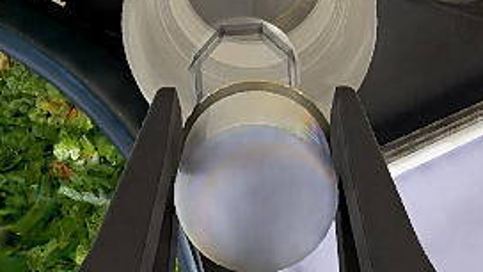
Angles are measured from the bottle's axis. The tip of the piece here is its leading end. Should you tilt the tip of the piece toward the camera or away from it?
away
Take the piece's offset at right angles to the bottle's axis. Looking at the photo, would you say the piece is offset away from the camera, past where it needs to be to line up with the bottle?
Yes
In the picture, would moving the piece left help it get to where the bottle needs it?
Yes
